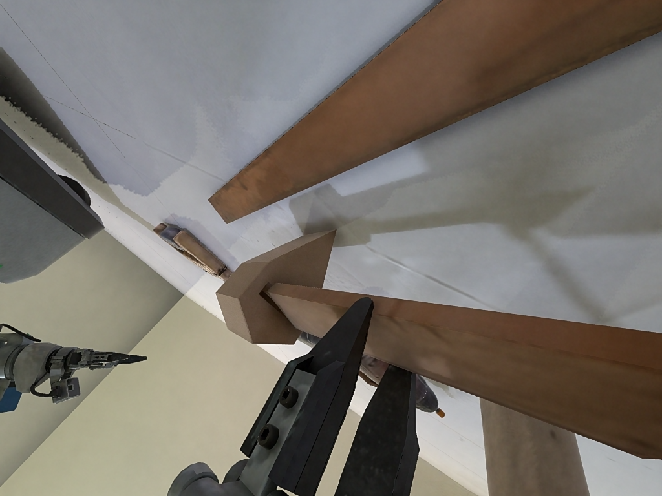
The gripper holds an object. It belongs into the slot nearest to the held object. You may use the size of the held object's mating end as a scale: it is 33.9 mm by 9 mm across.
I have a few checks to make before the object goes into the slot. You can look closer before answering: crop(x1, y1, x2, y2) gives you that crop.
crop(190, 220, 430, 460)
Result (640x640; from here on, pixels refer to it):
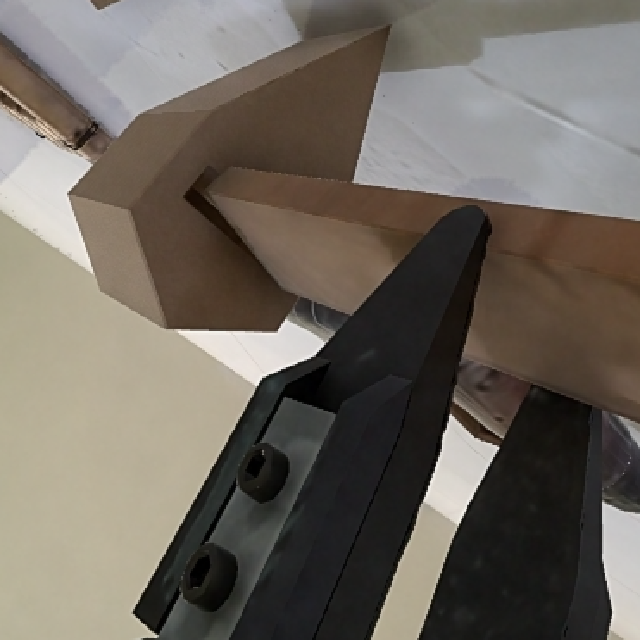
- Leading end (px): (255, 228)
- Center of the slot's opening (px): (244, 224)
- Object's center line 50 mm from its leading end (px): (382, 261)
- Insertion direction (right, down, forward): [-0.61, 0.06, 0.79]
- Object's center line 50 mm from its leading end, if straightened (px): (379, 257)
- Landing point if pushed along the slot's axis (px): (249, 227)

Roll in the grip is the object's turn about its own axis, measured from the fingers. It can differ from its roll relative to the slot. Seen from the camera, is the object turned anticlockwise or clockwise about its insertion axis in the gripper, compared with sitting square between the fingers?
Clockwise

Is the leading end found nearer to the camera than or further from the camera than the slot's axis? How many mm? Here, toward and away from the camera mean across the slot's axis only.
Further, 1.6 mm

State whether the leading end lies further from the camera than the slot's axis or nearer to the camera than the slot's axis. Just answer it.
Further

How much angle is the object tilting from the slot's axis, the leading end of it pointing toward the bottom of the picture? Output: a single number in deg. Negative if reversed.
-0.7

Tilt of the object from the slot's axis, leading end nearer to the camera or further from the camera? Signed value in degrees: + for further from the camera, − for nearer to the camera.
-1.2

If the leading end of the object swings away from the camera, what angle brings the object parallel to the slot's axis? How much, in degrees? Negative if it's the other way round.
1.2

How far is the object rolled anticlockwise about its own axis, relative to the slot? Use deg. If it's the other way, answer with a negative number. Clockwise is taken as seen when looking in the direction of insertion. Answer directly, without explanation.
-9.0

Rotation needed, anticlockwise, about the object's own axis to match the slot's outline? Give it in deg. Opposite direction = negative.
9.0
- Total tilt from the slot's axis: 1.5°
